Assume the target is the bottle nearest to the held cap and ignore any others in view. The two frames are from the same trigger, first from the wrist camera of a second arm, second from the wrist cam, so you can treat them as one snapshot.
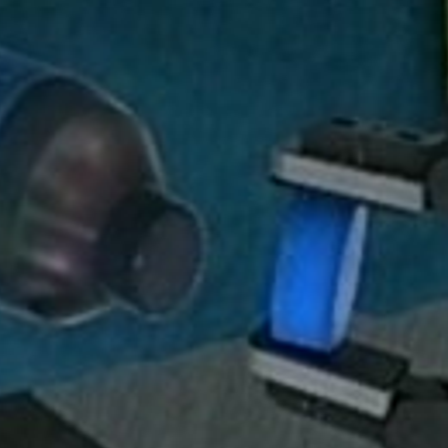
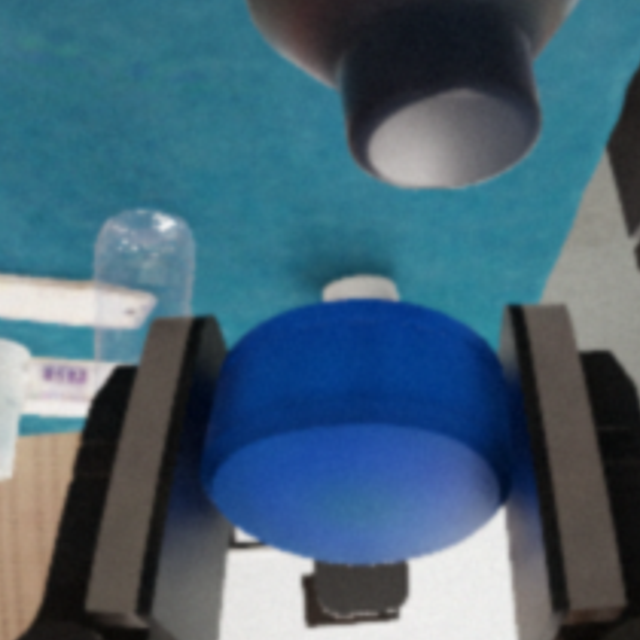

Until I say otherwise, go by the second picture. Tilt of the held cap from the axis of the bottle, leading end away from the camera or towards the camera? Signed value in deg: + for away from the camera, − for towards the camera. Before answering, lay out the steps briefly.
If it were straight, the held cap would be seen about 75° from end-on
It's seen about 51° from end-on
Its back end leans 75 - 51 = 24° towards the camera, so its leading end points away from the camera
So: 24

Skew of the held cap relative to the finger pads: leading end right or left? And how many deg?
0 deg

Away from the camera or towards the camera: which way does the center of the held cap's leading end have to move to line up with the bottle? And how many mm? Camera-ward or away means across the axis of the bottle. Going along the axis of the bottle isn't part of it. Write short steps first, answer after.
The second picture: leading end at [361, 396], bottle at [446, 145]
The first picture: leading end at [291, 258], bottle at [172, 264]
Let g be the gap along the axis, d the offset away from the second picture's camera, and s the offset to the right in the second picture
s ≈ -14.6 mm
In the second picture it looks 27.5 mm out along the axis: 0.83 g + 0.56 d + 0.05 s = 27.5
In the first picture it looks 25.6 mm out along the axis: 0.79 g - 0.55 d + 0.26 s = 25.6
Solving: g = 35.6 mm, d = -2.3 mm
So: away, 2.3 mm

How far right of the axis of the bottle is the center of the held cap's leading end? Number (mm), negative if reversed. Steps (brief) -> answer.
Leading end at [361, 396], bottle at [446, 145]
Gap along the axis ≈ 35.5 mm
Pushed straight on, it lands at [341, 148]
Its miss has a component of 105.2 px left
Scale that way ≈ 7.21 px/mm
Offset = 105.2 / 7.21 = 14.6 mm
So: -14.6

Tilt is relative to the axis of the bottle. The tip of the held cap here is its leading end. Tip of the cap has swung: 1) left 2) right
2

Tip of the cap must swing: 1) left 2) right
1

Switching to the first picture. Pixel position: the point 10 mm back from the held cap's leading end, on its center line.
[331, 268]

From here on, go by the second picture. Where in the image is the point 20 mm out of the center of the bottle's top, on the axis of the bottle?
[466, 273]

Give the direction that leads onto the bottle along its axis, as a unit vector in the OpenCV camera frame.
[-0.10, -0.96, 0.25]

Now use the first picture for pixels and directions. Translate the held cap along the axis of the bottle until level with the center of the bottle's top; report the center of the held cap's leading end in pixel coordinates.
[187, 203]
